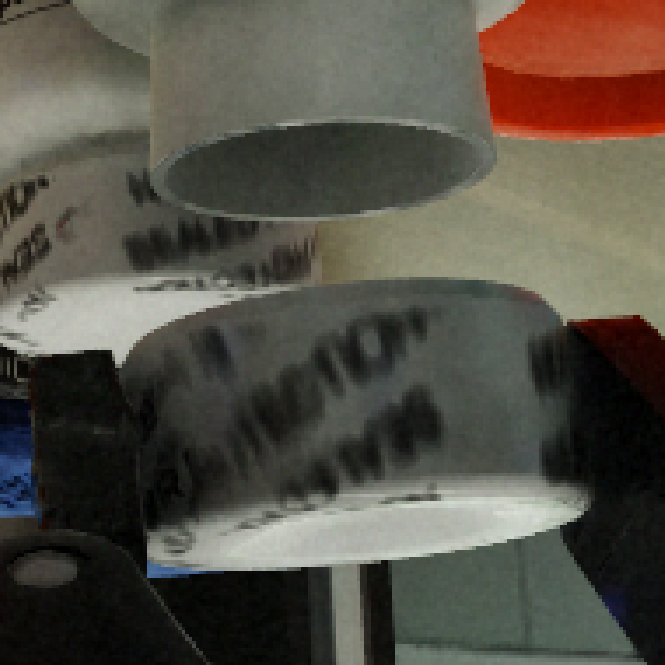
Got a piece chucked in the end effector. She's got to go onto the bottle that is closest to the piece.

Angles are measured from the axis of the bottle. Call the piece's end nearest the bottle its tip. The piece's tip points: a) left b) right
a
